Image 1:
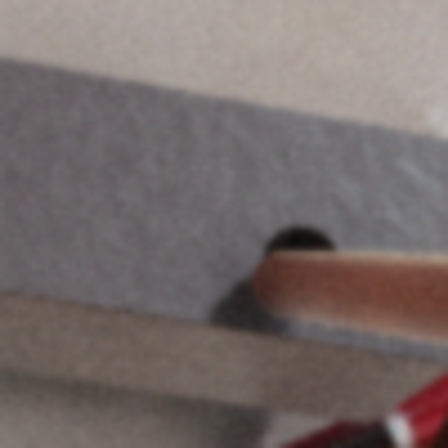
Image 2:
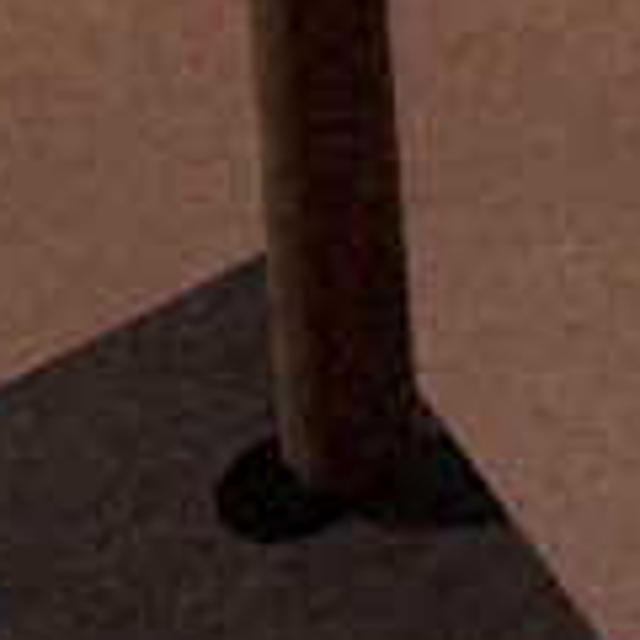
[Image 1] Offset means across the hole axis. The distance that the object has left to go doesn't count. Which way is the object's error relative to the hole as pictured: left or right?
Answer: Left
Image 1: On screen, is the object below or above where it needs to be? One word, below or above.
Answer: below
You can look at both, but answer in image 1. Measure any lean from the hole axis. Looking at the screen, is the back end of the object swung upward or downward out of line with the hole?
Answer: downward
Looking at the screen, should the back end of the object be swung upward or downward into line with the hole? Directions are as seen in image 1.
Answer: upward
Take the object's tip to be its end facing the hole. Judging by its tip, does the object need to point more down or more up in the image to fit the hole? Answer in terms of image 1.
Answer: down
